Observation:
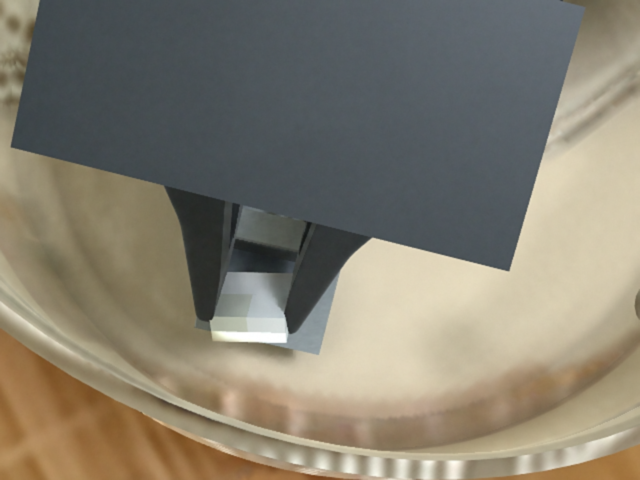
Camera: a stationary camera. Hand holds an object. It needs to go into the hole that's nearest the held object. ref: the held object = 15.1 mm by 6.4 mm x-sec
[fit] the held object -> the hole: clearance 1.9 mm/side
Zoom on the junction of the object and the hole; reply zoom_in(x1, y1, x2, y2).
zoom_in(130, 140, 390, 400)
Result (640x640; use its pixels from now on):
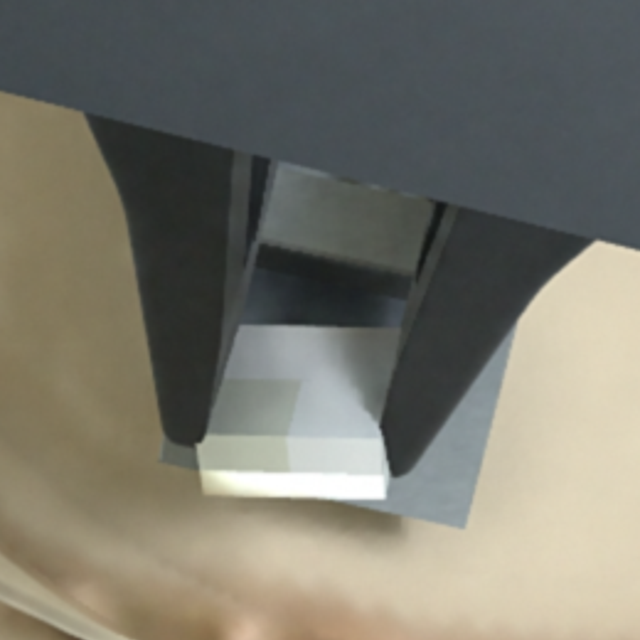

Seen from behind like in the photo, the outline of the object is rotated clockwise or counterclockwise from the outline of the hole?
counterclockwise

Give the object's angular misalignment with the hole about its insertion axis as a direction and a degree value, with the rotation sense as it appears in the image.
anticlockwise 14 deg
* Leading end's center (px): [319, 356]

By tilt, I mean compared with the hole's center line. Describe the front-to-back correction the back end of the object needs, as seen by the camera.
Leaning away from the camera

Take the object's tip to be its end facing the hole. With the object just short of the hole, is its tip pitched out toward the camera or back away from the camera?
Back away from the camera
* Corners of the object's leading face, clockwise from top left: [228, 324], [404, 327], [409, 388], [236, 384]

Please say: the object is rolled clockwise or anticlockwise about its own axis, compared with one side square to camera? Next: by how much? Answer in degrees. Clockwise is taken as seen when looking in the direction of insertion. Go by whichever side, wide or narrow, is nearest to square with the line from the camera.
Anticlockwise, 17°
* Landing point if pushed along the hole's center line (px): [350, 235]
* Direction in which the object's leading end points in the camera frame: [0.11, -0.56, 0.82]
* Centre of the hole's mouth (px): [343, 305]

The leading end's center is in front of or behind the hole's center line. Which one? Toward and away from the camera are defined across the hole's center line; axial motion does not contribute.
In front

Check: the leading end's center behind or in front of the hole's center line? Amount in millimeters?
In front, 8.1 mm
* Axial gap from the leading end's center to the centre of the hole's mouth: 17.5 mm
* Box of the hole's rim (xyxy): [236, 240, 453, 369]

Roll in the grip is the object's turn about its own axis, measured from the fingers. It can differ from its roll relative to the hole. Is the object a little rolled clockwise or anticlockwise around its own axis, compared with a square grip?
Anticlockwise
